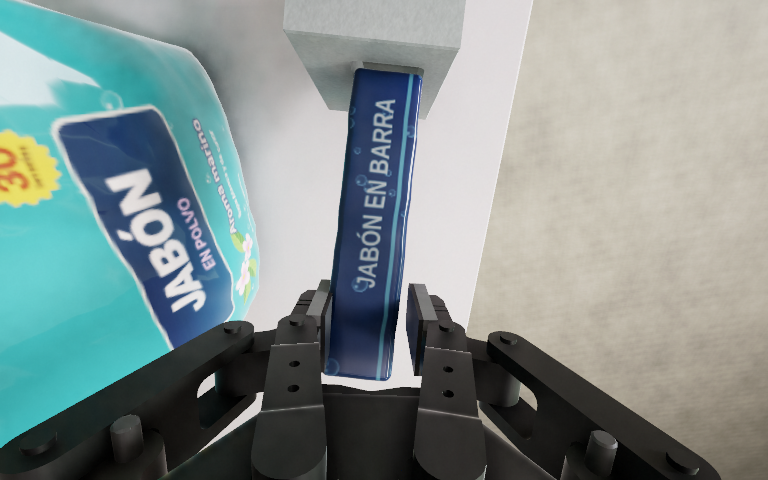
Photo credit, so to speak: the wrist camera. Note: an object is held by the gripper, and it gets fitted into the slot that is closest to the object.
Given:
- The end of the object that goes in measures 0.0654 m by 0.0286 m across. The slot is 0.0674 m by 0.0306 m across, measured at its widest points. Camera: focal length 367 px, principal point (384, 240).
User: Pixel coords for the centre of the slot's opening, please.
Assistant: (387, 90)
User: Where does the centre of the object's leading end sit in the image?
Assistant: (386, 99)
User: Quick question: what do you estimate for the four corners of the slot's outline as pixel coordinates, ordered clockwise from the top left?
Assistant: (348, 59), (426, 68), (412, 112), (360, 106)
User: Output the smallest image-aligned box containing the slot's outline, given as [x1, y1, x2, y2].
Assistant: [348, 59, 426, 112]
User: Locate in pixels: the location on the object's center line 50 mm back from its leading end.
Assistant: (375, 203)
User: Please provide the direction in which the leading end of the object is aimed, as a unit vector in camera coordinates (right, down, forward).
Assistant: [0.11, -0.99, 0.01]
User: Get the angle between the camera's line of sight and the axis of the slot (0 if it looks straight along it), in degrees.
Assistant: 73 degrees
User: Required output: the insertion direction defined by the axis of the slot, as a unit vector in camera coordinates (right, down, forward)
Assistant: [0.10, -0.99, -0.09]
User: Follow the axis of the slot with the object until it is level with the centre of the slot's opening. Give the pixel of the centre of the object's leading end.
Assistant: (387, 89)
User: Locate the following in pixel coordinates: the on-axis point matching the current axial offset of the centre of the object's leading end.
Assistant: (385, 101)
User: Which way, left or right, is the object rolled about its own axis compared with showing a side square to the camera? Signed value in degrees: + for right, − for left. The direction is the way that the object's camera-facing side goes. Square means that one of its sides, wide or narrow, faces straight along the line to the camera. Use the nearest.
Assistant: 0
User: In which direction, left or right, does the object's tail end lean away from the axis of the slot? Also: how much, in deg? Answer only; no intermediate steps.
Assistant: Left, 1 degree
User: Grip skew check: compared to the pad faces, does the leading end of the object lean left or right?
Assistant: Right
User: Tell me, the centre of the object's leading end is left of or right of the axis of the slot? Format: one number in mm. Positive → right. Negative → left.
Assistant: 0
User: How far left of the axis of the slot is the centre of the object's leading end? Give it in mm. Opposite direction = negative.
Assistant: 0
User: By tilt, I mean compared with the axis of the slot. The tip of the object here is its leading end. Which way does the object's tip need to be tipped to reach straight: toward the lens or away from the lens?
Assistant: Toward the lens, by 6°.
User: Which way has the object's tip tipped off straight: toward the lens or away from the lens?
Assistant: Away from the lens, by 6°.
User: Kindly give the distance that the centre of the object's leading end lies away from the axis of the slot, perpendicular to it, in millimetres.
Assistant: 3 mm
